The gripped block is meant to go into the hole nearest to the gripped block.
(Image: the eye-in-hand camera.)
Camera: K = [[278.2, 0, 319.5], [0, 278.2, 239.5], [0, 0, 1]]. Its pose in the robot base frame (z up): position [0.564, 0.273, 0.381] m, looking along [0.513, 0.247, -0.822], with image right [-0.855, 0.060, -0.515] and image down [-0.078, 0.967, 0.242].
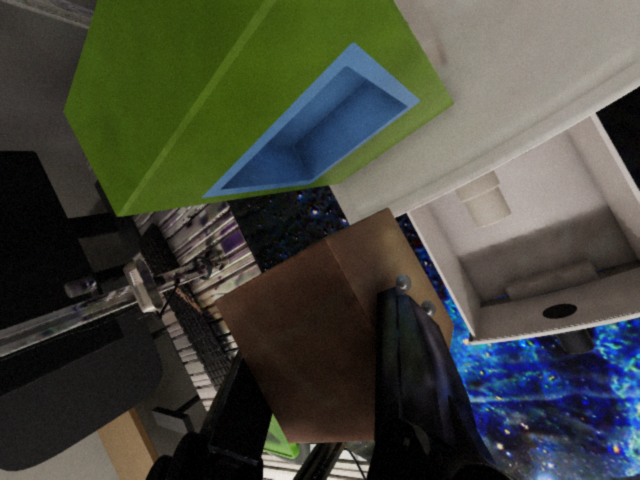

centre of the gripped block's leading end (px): [308, 249]
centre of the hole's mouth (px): [322, 144]
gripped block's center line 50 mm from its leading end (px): [368, 359]
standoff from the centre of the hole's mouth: 33.4 mm
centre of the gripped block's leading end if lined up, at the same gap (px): [363, 219]
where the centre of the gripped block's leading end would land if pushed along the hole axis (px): [269, 178]
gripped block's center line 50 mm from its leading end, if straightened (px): [367, 360]

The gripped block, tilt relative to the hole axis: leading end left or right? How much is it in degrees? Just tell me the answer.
0°

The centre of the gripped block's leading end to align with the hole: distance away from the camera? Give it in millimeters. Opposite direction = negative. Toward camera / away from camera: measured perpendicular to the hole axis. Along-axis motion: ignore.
-4.2

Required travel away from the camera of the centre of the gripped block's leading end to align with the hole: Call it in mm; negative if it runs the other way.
-4.2

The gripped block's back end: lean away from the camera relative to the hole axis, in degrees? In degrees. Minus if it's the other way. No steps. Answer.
0

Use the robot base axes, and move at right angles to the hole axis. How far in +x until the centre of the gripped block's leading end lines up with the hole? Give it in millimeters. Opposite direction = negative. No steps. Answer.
-20.2

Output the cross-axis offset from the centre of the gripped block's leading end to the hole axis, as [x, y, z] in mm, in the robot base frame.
[-20.2, -11.5, -9.3]

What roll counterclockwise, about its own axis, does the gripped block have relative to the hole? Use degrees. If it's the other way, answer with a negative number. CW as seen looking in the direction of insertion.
-1
